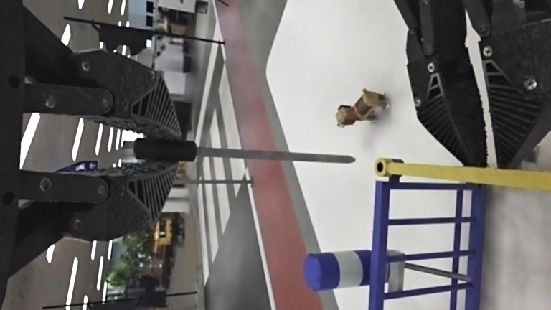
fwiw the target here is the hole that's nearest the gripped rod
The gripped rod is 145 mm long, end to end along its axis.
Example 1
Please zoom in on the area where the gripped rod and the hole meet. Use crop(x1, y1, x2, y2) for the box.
crop(300, 120, 400, 220)
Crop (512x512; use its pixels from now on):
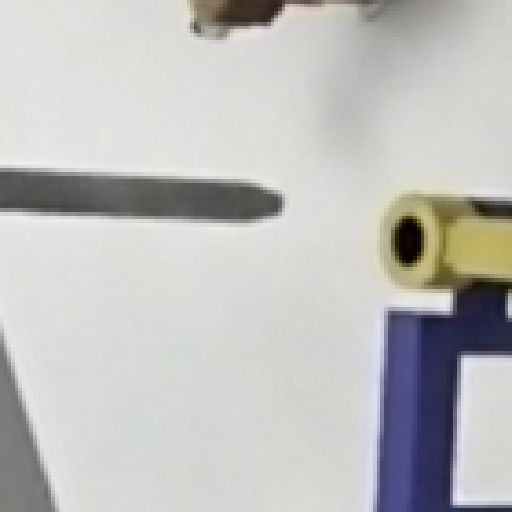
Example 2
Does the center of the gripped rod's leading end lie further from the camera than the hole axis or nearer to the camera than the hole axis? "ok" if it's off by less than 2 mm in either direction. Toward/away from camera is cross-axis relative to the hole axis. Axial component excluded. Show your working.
Leading end at (277, 204), hole at (408, 241)
Gap along the axis ≈ 22.5 mm
Pushed straight in, it lands at (410, 210)
Its miss has a component of 1.1 px nearer to the camera
Scale that way ≈ 4.5 px/mm
Offset = 1.1 / 4.5 = 0.2 mm
Final answer: ok
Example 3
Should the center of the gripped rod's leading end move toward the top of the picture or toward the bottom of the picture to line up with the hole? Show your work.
Leading end at (277, 204), hole at (408, 241)
Gap along the axis ≈ 22.5 mm
Pushed straight in, it lands at (410, 210)
Its miss has a component of 30.9 px toward the top of the picture
Scale that way ≈ 6.94 px/mm
Offset = 30.9 / 6.94 = 4.5 mm
Final answer: Down
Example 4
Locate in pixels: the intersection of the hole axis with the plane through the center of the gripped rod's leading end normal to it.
(275, 236)
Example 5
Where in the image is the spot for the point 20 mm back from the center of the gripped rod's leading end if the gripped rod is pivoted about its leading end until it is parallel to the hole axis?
(152, 198)
